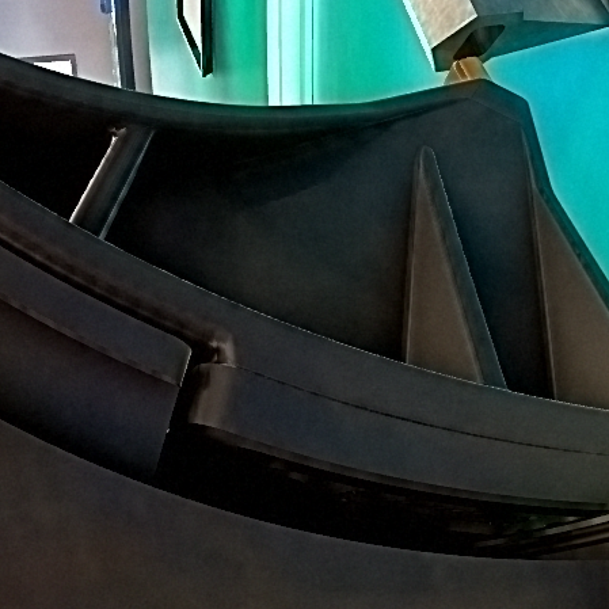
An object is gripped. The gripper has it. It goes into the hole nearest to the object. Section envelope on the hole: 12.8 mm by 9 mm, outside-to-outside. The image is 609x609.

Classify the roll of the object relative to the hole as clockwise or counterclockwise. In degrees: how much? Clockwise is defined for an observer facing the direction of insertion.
counterclockwise, 5°
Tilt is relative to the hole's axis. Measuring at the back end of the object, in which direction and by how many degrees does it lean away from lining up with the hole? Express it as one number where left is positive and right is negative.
-6°
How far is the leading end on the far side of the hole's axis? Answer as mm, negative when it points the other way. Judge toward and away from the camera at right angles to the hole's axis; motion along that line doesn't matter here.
0.0
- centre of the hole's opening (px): (478, 43)
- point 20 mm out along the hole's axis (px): (518, 123)
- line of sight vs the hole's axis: 66°
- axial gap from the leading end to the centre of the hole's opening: 3.3 mm
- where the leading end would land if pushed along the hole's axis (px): (451, 55)
